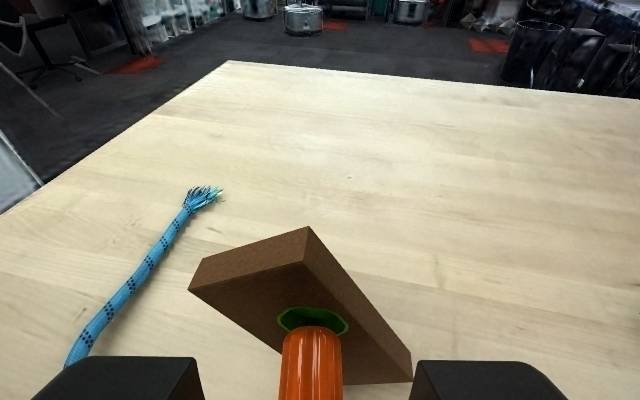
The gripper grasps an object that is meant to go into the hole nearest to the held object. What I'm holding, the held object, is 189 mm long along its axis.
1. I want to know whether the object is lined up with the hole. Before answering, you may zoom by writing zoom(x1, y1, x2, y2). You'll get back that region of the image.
zoom(270, 270, 400, 400)
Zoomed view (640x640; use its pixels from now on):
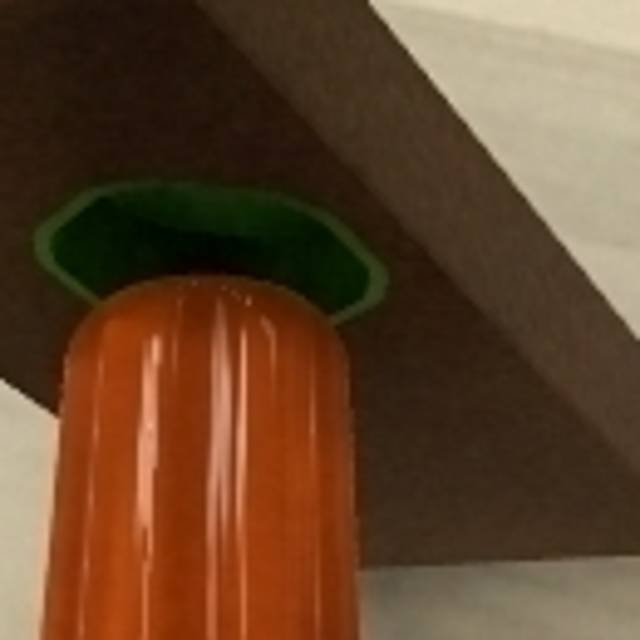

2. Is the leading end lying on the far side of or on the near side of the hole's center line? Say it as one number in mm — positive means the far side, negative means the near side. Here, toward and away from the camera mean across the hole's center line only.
3.6

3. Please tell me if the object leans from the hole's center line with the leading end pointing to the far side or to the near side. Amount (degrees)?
Near side, 1°

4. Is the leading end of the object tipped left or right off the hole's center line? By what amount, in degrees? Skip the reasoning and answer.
Left, 6°

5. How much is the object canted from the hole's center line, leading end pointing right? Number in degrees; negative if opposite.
-6

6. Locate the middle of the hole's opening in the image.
[209, 266]

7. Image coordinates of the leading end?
[208, 311]

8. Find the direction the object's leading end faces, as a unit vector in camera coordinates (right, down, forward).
[0.01, -0.69, 0.72]

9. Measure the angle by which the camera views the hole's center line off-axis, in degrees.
66°

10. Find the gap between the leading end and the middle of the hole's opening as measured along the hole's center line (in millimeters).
3.2 mm

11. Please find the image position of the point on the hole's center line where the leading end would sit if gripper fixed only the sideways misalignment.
[205, 296]

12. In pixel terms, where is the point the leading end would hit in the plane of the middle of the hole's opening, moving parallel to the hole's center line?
[212, 281]
